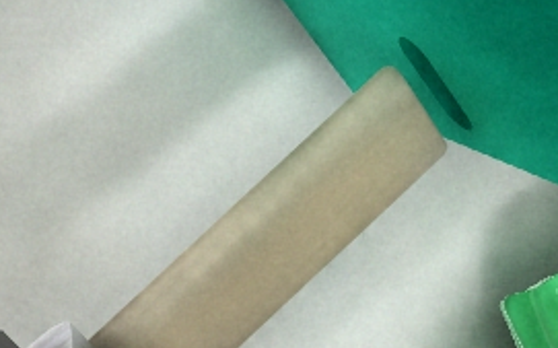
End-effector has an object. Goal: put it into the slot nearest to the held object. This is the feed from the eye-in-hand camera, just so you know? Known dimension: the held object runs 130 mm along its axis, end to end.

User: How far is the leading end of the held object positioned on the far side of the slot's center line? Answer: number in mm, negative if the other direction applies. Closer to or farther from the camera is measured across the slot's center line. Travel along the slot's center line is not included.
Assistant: +3.8
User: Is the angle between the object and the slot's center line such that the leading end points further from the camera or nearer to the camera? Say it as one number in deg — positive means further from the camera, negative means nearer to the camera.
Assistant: +5.8
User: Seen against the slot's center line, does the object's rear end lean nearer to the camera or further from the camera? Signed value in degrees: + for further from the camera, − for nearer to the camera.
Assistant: -5.8
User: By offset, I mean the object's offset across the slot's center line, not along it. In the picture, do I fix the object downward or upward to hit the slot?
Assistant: Fix it upward in the picture.
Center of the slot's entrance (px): (435, 84)
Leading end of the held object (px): (419, 106)
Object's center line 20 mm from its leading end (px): (301, 218)
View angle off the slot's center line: 73.4°
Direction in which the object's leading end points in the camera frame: [0.73, -0.68, 0.12]
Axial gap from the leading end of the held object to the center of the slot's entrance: 2.1 mm
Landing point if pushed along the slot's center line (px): (432, 94)
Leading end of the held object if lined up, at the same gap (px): (422, 96)
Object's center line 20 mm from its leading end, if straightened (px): (298, 217)
